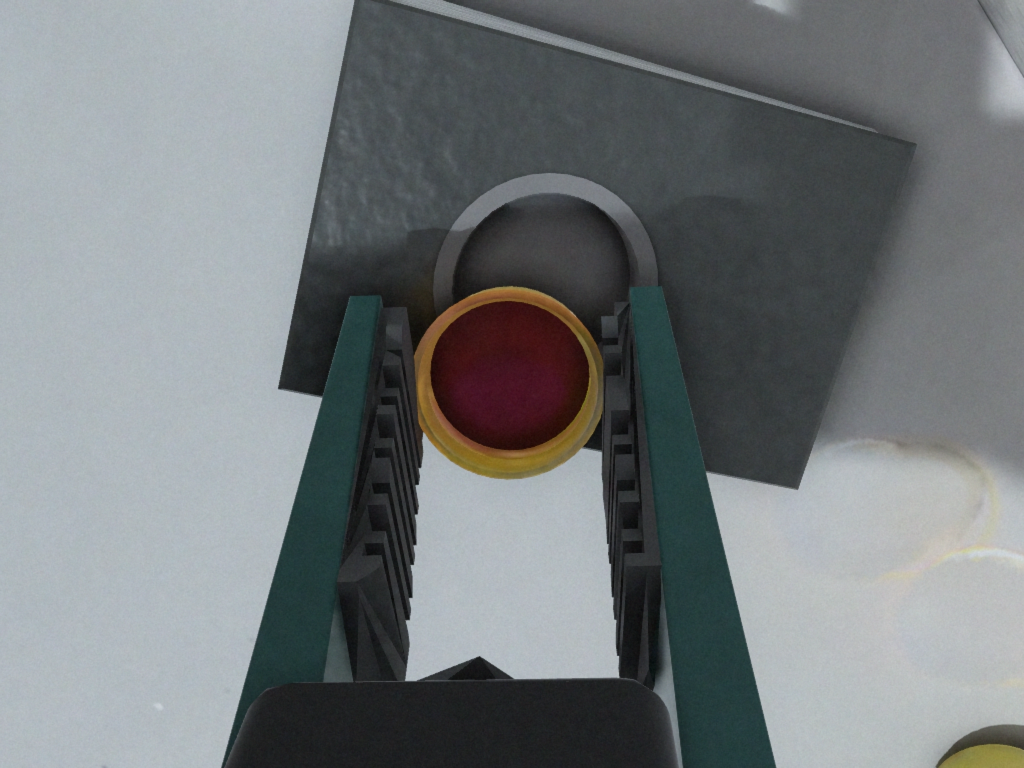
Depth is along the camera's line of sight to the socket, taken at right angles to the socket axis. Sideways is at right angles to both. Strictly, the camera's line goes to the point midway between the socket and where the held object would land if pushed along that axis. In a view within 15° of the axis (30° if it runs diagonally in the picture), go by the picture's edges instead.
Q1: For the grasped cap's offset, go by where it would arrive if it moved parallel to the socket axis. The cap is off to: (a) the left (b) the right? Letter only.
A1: a
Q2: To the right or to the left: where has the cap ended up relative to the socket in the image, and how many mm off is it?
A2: To the left, 11 mm
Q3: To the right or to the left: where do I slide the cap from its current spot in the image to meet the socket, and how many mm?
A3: To the right, 11 mm
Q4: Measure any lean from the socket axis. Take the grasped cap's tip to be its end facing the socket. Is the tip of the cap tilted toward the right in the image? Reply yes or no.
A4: yes
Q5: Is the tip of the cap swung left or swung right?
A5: It's swung right.
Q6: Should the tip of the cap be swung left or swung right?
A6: It should be swung left.
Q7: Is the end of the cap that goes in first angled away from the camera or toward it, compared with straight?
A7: away
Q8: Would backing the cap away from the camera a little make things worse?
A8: Yes
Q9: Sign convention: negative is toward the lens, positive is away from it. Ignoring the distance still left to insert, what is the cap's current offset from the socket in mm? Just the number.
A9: 7
